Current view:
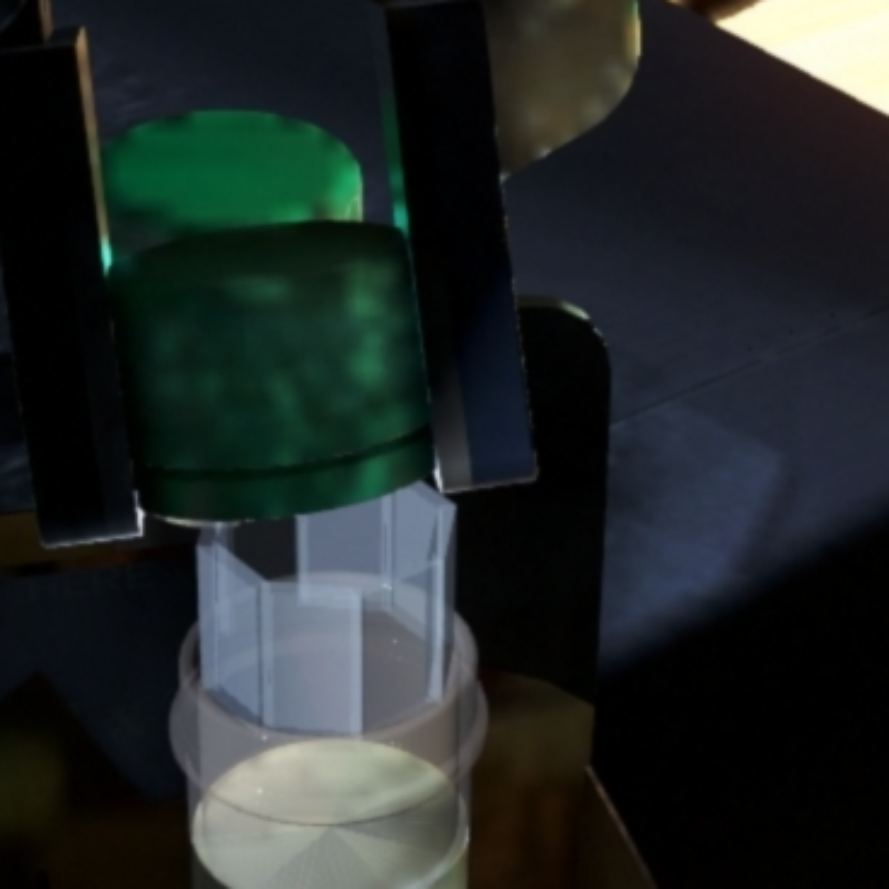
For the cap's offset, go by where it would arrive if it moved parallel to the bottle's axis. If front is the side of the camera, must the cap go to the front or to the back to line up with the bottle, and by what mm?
To the back, 0.9 mm.

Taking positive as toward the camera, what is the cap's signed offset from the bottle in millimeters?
+0.9 mm

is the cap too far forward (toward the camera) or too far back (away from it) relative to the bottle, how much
too far forward, 0.9 mm

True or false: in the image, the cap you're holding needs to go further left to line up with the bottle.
False

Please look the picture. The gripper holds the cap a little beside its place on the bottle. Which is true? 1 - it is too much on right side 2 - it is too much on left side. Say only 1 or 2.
2

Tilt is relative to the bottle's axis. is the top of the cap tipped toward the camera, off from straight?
no

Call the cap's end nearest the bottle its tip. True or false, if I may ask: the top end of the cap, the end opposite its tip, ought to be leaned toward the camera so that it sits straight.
True

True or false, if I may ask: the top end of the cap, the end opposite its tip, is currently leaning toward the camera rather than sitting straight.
False

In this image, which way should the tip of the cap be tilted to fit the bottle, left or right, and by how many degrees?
Left, 6 degrees

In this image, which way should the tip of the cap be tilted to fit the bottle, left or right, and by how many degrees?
Left, 6 degrees
